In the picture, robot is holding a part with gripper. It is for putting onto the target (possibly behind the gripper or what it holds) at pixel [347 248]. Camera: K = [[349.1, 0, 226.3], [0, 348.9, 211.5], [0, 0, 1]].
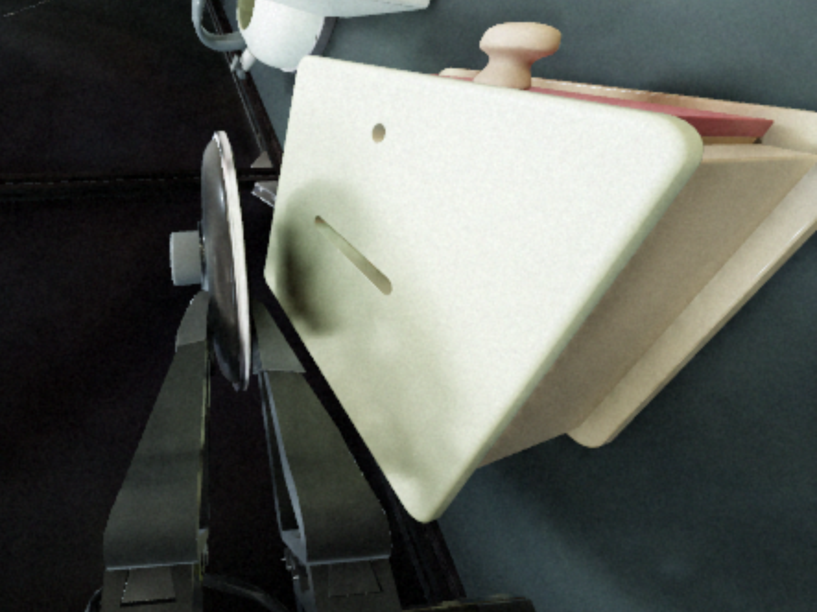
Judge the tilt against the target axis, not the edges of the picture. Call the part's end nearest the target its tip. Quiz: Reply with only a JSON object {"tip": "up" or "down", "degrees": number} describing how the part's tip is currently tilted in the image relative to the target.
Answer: {"tip": "down", "degrees": 2}
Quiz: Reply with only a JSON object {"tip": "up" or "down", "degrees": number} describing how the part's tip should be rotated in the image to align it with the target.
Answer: {"tip": "up", "degrees": 2}
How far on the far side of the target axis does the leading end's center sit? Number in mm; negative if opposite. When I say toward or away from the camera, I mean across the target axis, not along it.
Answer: 32.0
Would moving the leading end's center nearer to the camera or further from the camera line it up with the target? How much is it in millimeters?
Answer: nearer, 32.0 mm
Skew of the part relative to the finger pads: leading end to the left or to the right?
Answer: right
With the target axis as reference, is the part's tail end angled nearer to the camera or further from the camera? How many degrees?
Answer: further, 12°
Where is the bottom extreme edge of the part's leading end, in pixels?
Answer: (243, 371)
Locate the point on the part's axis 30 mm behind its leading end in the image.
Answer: (173, 260)
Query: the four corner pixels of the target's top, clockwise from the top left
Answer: (298, 54), (706, 126), (417, 531), (262, 277)
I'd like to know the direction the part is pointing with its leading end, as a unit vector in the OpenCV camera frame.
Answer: [0.99, -0.07, 0.08]
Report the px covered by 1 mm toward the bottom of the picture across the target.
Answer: 2.2
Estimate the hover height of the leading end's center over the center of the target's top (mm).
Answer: 43.3 mm
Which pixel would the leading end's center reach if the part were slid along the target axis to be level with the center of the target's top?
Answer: (309, 246)
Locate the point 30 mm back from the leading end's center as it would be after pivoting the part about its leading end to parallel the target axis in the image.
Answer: (173, 261)
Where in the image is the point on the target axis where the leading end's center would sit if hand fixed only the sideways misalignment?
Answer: (257, 259)
